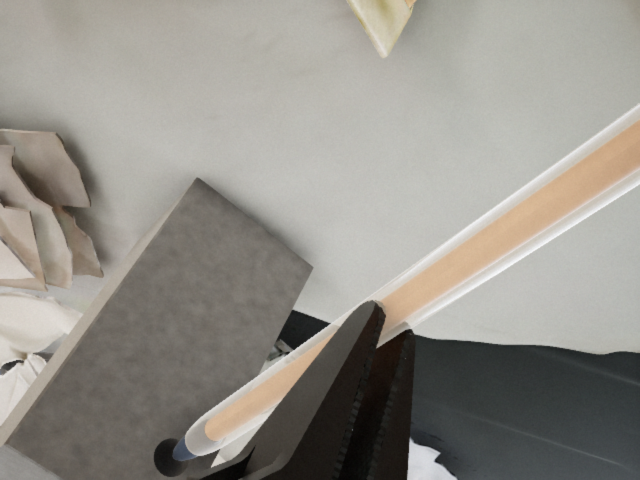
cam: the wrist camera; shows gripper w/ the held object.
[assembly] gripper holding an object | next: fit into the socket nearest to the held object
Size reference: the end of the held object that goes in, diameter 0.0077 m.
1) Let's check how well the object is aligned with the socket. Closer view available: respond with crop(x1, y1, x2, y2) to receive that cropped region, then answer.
crop(140, 360, 260, 480)
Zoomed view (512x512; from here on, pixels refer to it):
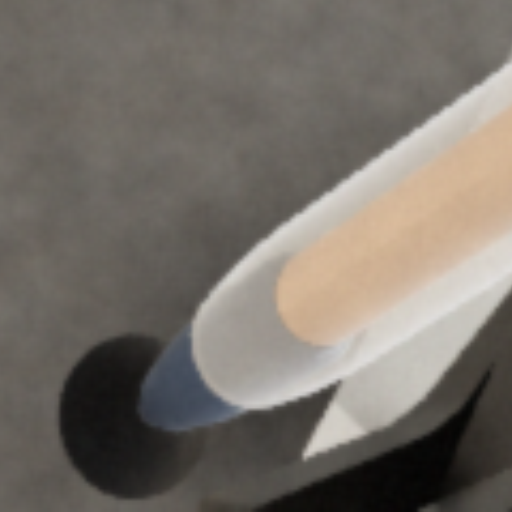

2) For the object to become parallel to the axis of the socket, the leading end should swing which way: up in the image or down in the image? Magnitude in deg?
Up, 6°

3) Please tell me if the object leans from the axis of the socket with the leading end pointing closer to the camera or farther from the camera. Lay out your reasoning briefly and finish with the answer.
Leading end at (152, 410)
30 mm back along its center line: (434, 221)
If it were straight, that would be at (408, 307)
The difference has a component of 56.7 px farther from the camera
At about 19.34 px/mm, that's 56.7 / 19.34 = 2.9 mm
Its tail end leans asin(2.9 / 30) = 6° that way, so its leading end points closer to the camera
=> Closer

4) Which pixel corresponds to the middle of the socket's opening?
(135, 416)

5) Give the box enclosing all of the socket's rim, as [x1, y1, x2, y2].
[58, 334, 209, 499]

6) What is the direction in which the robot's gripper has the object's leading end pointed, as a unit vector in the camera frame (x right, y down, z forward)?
[-0.57, 0.49, 0.66]

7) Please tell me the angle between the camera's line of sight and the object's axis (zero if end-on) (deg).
30°

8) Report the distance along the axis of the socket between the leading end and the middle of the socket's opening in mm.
2.9 mm

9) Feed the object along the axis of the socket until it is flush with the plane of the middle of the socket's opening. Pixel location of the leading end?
(130, 419)

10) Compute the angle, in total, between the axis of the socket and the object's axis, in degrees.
8°
